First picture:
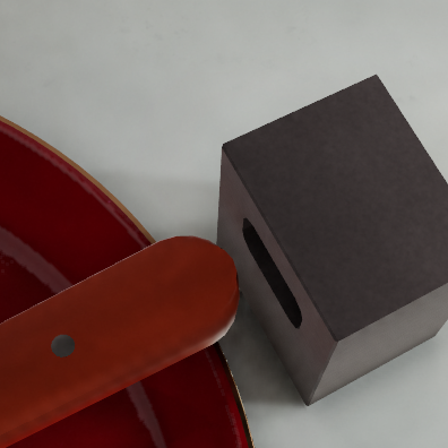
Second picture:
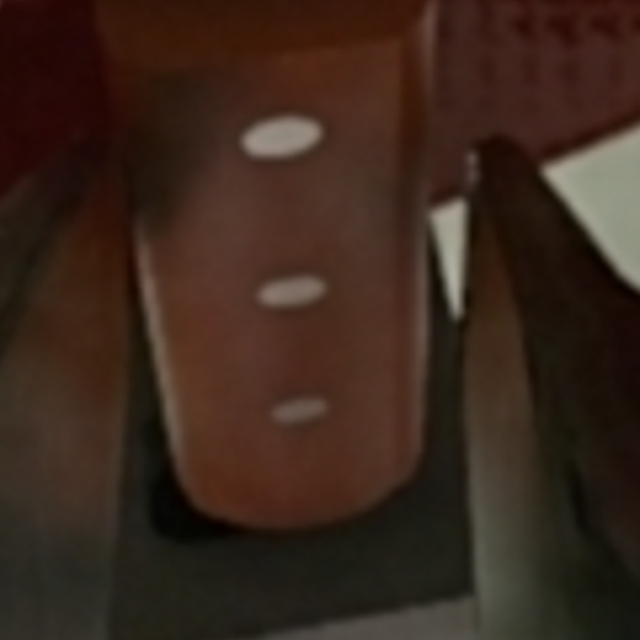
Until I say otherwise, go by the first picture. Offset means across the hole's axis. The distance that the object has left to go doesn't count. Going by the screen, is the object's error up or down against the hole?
The error is up on the screen.

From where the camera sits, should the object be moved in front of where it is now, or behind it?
behind
